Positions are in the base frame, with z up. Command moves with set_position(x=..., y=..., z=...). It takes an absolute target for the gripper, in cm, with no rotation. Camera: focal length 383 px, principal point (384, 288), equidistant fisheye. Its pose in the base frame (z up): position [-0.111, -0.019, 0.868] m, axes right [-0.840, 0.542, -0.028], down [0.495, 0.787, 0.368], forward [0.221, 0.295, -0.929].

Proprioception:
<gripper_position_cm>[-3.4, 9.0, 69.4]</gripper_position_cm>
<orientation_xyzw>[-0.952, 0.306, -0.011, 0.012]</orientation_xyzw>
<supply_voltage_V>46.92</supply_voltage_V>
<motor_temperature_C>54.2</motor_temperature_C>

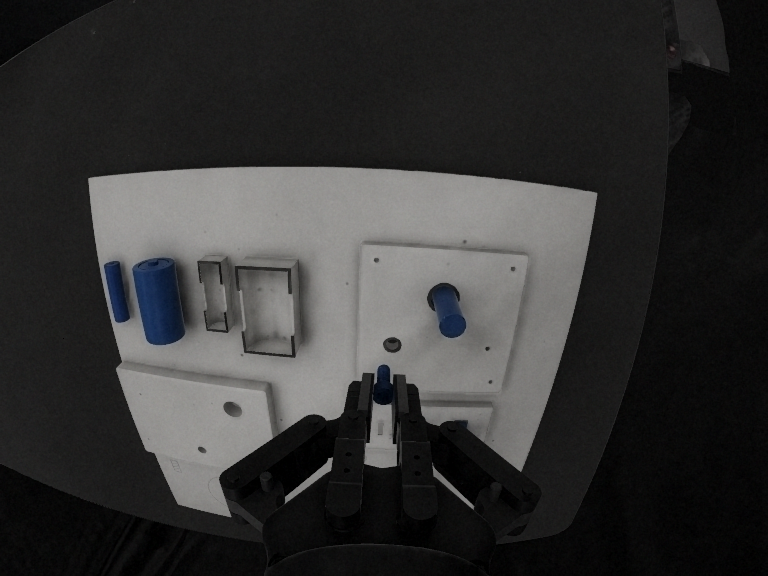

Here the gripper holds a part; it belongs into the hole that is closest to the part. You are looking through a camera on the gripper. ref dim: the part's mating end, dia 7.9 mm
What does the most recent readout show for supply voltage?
46.92 V
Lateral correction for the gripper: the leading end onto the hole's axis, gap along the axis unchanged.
set_position(x=-3.7, y=9.4, z=69.4)
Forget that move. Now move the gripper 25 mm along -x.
set_position(x=-5.9, y=9.0, z=69.4)
